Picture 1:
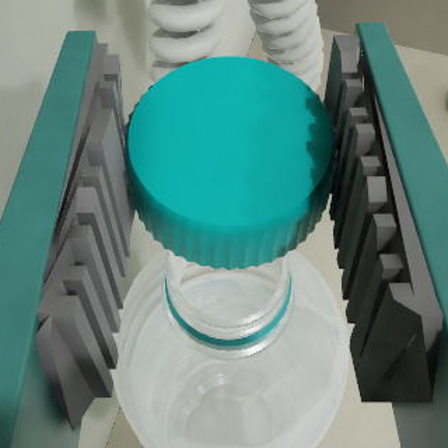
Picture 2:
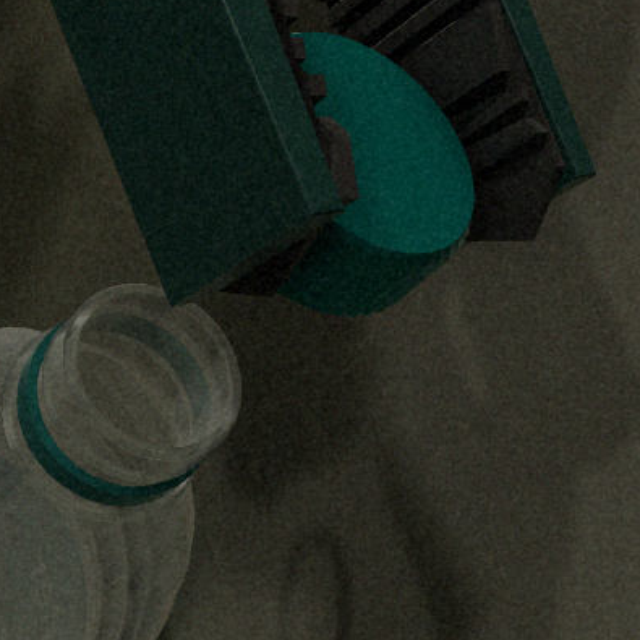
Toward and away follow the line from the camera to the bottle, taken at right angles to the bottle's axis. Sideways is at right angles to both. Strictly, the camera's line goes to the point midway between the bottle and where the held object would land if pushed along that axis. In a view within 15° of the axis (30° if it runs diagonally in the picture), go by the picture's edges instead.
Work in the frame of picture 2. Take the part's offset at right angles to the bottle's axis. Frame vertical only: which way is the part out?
Toward the top
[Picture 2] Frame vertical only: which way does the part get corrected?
Toward the bottom
